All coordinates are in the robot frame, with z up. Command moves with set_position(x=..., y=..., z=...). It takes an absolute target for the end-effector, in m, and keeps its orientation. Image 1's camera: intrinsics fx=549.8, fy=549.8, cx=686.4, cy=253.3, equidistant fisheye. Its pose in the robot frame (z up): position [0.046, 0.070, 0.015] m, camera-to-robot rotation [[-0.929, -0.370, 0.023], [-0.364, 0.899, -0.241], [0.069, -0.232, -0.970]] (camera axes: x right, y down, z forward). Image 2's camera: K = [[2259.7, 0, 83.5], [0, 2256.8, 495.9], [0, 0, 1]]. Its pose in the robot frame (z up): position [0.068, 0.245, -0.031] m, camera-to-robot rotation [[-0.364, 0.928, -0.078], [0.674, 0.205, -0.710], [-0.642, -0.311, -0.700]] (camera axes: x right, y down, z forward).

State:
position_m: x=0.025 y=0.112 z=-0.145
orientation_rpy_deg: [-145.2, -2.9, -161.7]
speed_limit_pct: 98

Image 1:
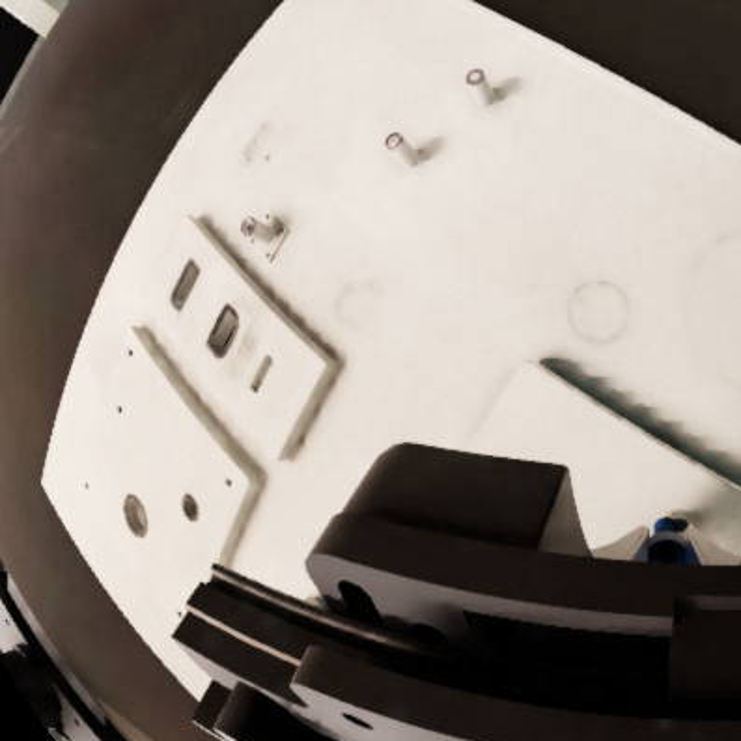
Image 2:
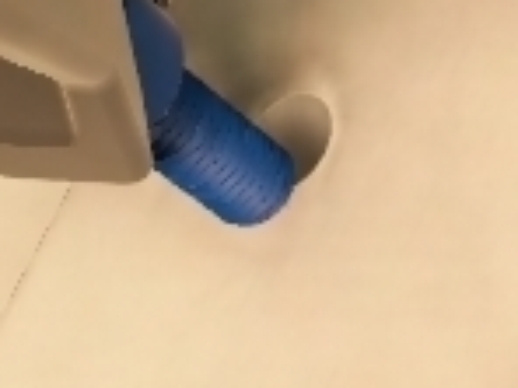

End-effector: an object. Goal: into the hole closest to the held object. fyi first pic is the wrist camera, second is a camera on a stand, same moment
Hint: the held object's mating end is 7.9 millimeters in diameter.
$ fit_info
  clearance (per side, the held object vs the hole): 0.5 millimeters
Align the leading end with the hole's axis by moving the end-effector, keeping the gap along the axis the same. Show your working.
Now at x=0.025 y=0.112 z=-0.145
Move by x=-0.005 y=0.000 z=0.000
x: 0.025 - 0.005 = 0.020
y: 0.112 + 0.000 = 0.112
z: -0.145 + 0.000 = -0.145
Answer: set_position(x=0.020, y=0.112, z=-0.145)
